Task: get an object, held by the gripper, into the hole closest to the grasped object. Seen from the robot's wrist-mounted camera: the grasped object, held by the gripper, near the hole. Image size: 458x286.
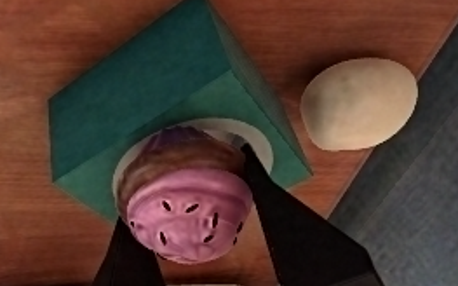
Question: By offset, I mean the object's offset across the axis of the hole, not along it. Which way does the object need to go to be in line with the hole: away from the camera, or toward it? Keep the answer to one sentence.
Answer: It needs to go away from the camera.
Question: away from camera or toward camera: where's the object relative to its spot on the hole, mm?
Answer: toward camera, 23 mm
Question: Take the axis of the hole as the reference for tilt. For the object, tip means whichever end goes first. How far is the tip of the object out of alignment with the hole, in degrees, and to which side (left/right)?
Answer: 2 degrees, right
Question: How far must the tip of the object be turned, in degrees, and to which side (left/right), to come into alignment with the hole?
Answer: 2 degrees, left
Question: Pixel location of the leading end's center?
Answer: x=176, y=149
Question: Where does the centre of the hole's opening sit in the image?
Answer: x=192, y=177
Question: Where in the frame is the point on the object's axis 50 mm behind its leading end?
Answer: x=197, y=252
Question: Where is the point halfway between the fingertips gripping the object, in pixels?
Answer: x=190, y=186
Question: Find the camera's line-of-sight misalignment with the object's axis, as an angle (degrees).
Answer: 46°
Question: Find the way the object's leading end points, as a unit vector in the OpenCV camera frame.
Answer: [-0.07, -0.78, 0.63]
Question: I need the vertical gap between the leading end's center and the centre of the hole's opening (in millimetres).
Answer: 3 mm
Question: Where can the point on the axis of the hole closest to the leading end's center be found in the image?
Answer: x=193, y=182
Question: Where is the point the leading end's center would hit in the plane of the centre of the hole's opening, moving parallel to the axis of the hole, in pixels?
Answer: x=175, y=144
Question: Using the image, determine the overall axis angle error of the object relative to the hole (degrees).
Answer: 3°
